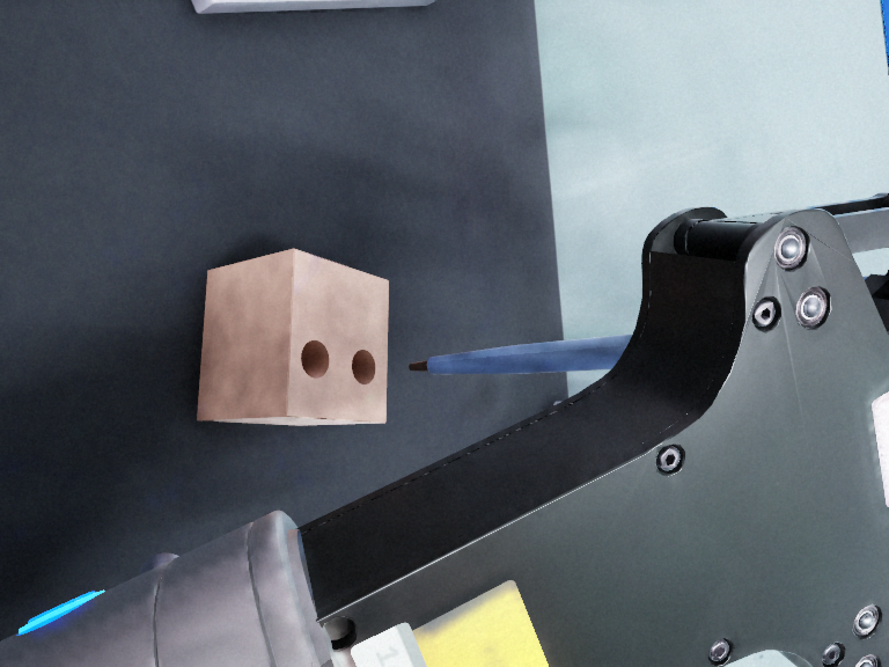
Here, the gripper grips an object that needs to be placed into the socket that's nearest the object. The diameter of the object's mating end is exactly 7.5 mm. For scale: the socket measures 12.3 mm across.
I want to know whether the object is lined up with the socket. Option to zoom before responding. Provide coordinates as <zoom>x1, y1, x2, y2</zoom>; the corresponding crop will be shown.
<zoom>330, 290, 490, 450</zoom>
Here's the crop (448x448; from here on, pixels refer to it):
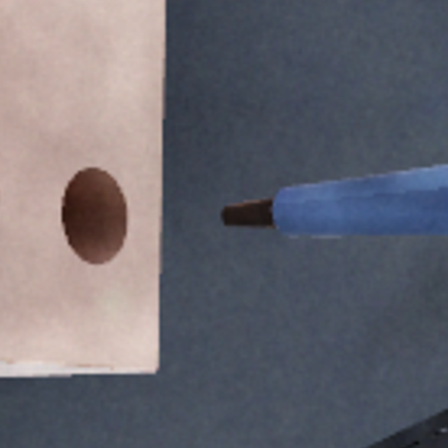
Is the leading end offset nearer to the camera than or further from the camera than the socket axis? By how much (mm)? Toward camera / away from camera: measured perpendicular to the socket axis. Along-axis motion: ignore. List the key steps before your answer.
Leading end at (228, 216), socket at (95, 215)
Gap along the axis ≈ 18.9 mm
Pushed straight in, it lands at (109, 227)
Its miss has a component of 12.8 px further from the camera
Scale that way ≈ 5.36 px/mm
Offset = 12.8 / 5.36 = 2.4 mm
Final answer: Further, 2.4 mm
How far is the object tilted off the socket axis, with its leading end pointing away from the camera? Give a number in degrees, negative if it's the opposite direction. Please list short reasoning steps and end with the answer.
Leading end at (228, 216)
30 mm back along its center line: (441, 201)
If it were straight, that would be at (442, 197)
The difference has a component of 1.7 px nearer to the camera
At about 4.69 px/mm, that's 1.7 / 4.69 = 0.4 mm
Its rear end leans asin(0.4 / 30) = 1° that way, so its leading end points further from the camera
Final answer: +1
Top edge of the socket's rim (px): (91, 167)
